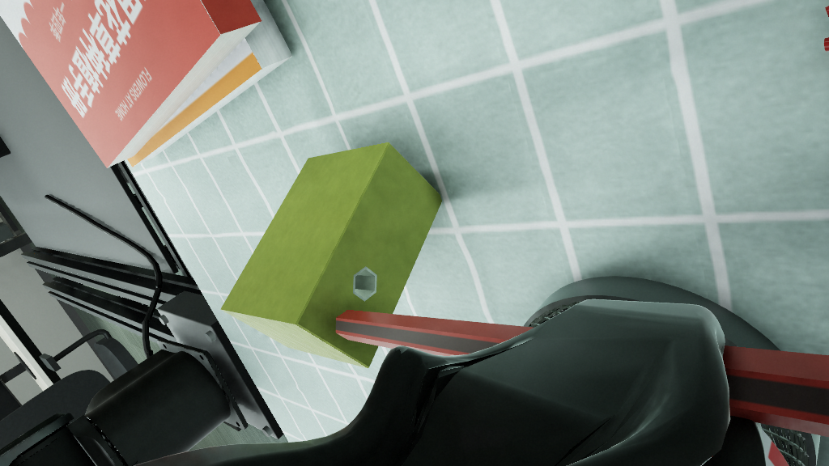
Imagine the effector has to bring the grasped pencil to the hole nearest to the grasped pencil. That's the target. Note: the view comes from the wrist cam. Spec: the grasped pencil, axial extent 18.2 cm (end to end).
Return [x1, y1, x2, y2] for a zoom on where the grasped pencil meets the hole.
[220, 190, 460, 430]
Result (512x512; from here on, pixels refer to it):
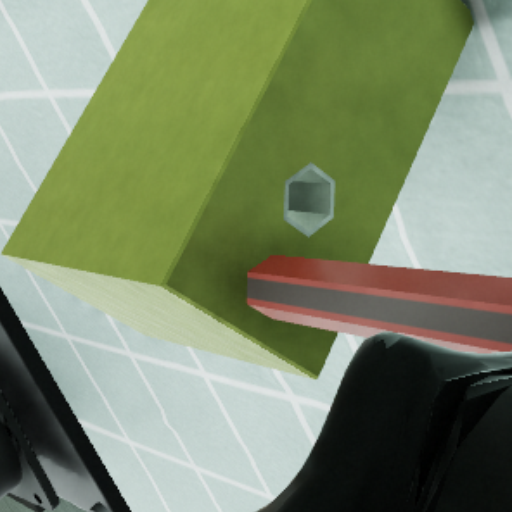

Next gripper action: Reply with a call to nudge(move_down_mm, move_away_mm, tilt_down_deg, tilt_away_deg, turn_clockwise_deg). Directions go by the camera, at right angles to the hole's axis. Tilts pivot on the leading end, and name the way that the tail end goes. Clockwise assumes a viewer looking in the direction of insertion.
nudge(-11.9, 9.8, 2, 12, 0)

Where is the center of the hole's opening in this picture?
(309, 199)

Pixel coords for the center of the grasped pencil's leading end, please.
(272, 286)

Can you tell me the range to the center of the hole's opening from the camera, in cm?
15.9 cm

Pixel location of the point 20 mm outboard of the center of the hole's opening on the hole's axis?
(411, 208)

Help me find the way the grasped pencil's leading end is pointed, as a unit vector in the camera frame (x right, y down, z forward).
[-0.54, 0.08, 0.84]

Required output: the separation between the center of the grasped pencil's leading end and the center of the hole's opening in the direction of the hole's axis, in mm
7.0 mm

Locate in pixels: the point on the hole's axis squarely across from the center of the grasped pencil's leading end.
(343, 202)

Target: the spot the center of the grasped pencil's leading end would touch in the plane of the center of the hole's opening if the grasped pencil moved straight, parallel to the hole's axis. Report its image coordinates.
(239, 280)
